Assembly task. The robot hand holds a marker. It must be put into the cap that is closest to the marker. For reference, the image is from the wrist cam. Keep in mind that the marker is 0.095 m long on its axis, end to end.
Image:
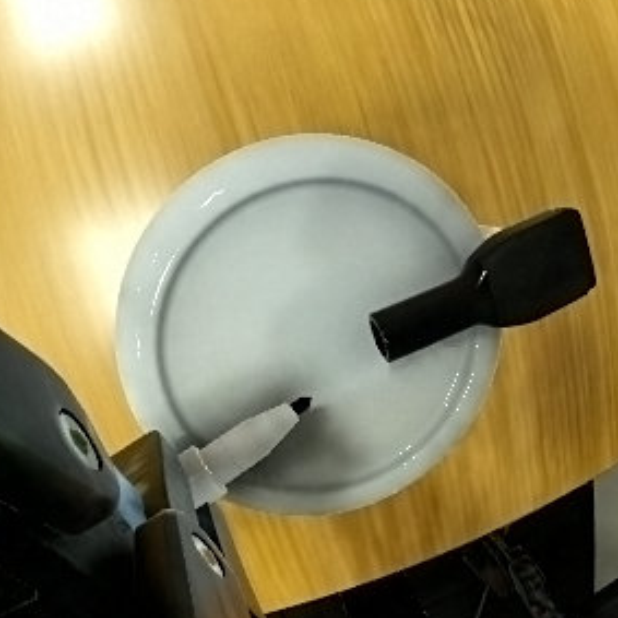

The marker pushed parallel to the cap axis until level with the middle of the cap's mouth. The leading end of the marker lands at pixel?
[394, 363]
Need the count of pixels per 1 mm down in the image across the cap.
5.4
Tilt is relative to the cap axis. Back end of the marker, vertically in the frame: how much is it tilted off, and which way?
16°, down
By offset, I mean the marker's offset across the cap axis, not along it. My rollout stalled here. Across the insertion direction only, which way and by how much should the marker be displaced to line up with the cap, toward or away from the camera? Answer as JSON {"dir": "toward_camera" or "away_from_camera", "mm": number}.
{"dir": "away_from_camera", "mm": 4.9}
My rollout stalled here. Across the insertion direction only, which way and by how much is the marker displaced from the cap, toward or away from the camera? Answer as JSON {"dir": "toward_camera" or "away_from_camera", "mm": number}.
{"dir": "toward_camera", "mm": 4.9}
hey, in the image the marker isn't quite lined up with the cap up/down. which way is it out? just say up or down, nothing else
down
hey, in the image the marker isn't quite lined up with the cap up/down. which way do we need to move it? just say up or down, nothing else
up
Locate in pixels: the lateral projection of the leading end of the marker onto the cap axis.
[300, 369]
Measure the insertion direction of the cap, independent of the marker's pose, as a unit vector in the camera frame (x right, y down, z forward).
[0.94, -0.35, 0.06]
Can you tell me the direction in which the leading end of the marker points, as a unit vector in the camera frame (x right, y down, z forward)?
[0.81, -0.54, 0.23]
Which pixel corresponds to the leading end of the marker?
[312, 397]
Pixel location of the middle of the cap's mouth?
[378, 338]
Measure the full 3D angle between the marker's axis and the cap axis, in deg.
16°
